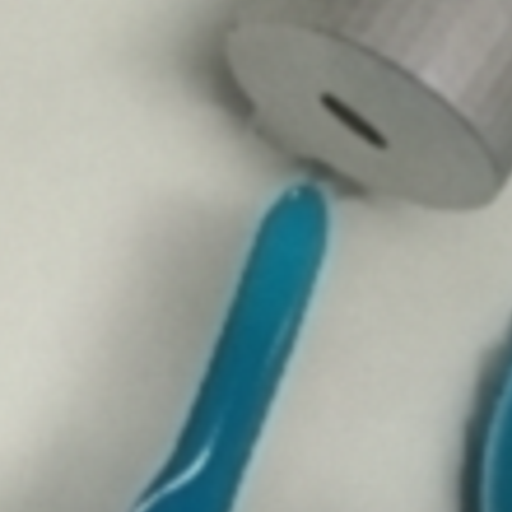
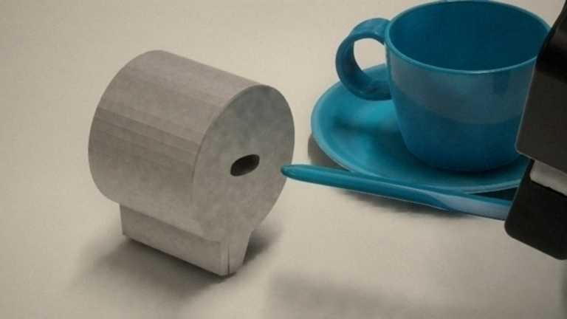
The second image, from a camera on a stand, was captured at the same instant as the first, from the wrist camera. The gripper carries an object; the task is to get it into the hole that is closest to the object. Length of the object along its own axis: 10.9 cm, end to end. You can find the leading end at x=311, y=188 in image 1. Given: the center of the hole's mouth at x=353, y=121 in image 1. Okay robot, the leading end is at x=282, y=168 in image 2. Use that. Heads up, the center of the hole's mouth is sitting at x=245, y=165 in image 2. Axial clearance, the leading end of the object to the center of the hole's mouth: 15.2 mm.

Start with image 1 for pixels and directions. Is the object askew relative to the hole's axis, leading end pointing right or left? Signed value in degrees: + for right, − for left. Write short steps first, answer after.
Leading end at x=311, y=188
50 mm back along its center line: x=203, y=476
If it were straight, that would be at x=138, y=441
The difference has a component of 73.8 px right
At about 6.51 px/mm, that's 73.8 / 6.51 = 11.3 mm
Its tail end leans asin(11.3 / 50) = 13° that way, so its leading end points left
Final answer: -13
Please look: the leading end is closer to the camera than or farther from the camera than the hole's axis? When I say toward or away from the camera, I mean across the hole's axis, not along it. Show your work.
Image 1: leading end at x=311, y=188, hole at x=353, y=121
Image 2: leading end at x=282, y=168, hole at x=245, y=165
Let g be the gap along the axis, d the offset away from image 1's camera, and s the offset to the right in image 1
s ≈ 0.4 mm
In image 1 it looks 12.7 mm out along the axis: 0.93 g + 0.37 d = 12.7
In image 2 it looks -3.0 mm across the axis (down is positive): 0.71 d - 0.7 s = -3.0
Solving: g = 15.2 mm, d = -3.8 mm
Final answer: closer
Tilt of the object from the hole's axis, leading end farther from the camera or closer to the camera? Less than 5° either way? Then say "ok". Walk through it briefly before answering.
If it were straight, the object would be seen about 72° from end-on
It's seen about 73° from end-on
Its tail end leans 73 - 72 = 1° farther from the camera, so its leading end points closer to the camera
Final answer: ok
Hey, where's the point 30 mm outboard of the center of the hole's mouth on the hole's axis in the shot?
x=256, y=264
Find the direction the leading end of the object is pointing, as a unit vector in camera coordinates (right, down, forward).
[0.38, -0.91, 0.18]
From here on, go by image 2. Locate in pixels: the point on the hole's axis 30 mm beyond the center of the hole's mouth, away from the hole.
x=321, y=193
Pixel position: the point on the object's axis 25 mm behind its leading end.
x=357, y=182
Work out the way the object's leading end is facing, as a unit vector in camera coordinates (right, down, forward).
[-0.90, -0.16, 0.39]
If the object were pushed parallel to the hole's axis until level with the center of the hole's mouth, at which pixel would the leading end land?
x=244, y=154
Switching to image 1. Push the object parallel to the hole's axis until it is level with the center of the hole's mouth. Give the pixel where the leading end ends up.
x=360, y=115
